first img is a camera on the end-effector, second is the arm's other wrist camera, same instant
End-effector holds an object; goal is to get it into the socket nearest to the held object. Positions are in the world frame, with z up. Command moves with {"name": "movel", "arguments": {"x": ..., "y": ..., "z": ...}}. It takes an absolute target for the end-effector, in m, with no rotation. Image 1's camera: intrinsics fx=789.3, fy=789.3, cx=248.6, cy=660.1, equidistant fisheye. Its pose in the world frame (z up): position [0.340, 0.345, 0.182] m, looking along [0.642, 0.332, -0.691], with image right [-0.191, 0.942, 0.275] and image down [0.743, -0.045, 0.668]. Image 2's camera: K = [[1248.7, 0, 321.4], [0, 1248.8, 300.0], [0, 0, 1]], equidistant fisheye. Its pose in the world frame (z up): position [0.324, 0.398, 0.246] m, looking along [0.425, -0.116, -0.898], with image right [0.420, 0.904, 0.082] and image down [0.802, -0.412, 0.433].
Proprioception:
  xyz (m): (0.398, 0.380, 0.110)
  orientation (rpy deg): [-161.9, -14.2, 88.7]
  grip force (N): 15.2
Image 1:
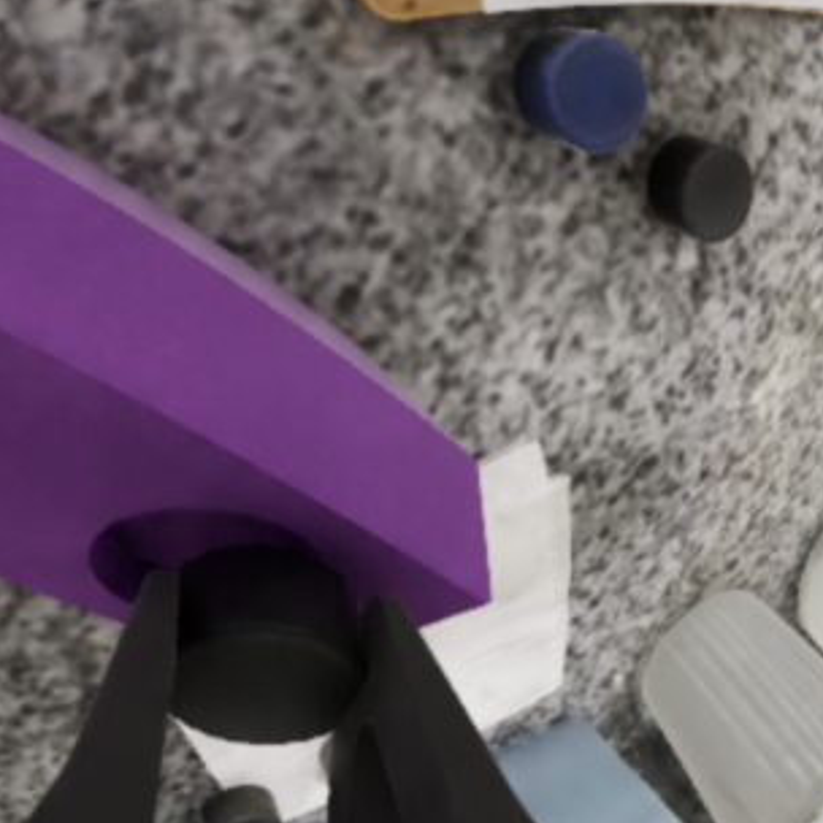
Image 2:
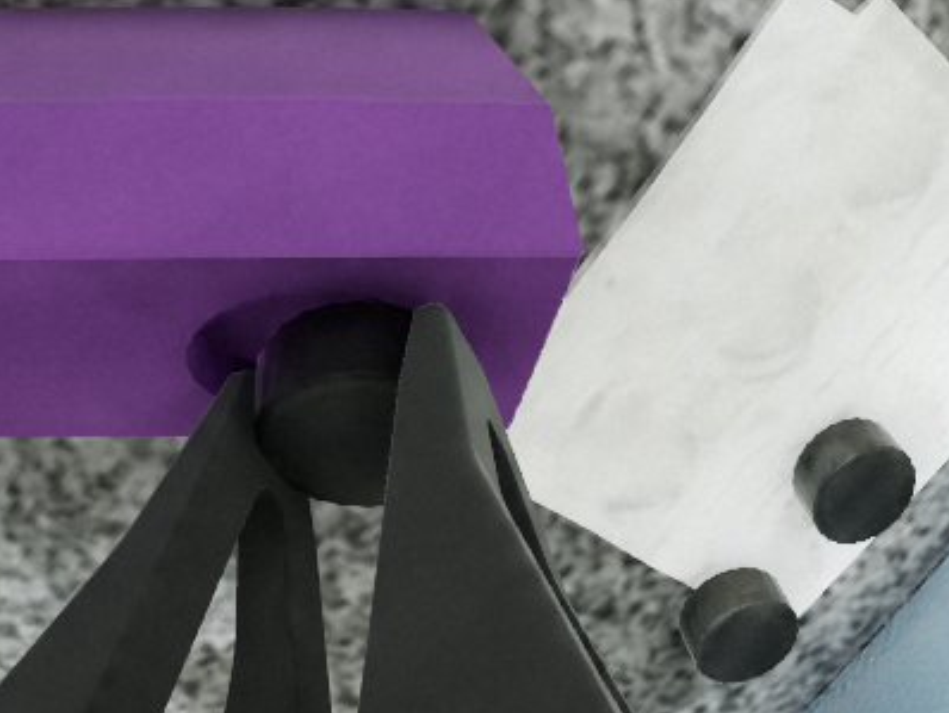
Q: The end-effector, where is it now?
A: (0.398, 0.380, 0.110)

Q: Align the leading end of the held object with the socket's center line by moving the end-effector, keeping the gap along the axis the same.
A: {"name": "movel", "arguments": {"x": 0.397, "y": 0.373, "z": 0.109}}
